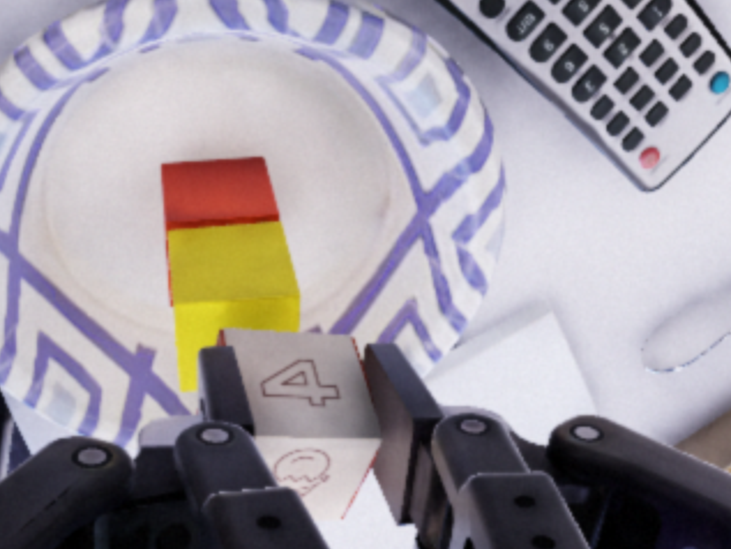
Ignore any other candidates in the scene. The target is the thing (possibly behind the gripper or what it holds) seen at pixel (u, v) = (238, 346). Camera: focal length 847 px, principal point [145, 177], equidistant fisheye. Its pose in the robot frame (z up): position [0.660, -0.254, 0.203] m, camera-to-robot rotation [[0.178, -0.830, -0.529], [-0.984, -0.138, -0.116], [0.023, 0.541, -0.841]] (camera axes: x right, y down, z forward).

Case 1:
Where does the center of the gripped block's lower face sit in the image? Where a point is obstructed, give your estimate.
[272, 376]
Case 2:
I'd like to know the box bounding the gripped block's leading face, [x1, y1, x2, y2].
[194, 326, 353, 419]
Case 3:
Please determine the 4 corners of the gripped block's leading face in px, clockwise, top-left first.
[219, 326], [353, 334], [318, 419], [194, 415]
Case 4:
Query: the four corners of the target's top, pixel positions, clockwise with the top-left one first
[172, 306], [301, 294], [298, 382], [180, 393]
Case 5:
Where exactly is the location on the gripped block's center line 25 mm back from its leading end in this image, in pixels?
[290, 466]
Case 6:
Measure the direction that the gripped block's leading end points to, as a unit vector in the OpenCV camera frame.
[-0.04, -0.55, 0.84]
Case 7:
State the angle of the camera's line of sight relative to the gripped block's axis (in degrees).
48°
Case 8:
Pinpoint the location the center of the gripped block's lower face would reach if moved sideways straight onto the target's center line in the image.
[245, 393]
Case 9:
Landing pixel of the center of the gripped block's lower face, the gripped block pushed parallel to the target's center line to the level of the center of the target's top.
[263, 330]
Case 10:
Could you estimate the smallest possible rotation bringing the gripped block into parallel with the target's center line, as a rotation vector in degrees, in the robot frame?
[-1, 0, 0]
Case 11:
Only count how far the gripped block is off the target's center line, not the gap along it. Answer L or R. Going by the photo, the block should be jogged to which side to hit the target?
L
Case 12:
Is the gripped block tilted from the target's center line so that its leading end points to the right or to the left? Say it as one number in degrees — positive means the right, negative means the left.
-1
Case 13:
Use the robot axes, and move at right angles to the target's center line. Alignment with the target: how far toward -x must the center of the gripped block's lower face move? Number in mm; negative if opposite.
6
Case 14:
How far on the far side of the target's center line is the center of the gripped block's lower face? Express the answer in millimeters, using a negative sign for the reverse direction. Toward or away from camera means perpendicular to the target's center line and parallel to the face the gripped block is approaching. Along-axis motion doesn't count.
-4
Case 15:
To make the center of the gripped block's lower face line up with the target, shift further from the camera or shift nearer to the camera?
Further
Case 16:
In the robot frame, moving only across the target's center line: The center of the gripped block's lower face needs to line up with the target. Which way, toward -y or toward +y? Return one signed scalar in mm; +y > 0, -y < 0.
4
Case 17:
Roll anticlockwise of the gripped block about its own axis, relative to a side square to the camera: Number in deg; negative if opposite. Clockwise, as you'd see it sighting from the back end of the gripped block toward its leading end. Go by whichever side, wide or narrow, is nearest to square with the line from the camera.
-22
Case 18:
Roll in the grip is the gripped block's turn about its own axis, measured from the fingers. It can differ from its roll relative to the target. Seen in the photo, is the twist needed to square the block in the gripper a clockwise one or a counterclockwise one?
It's a counterclockwise twist.
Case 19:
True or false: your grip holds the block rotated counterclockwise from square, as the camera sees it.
False
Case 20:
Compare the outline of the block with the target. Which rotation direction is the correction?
Counterclockwise
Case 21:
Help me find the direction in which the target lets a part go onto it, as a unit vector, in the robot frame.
[0.00, 0.00, -1.00]
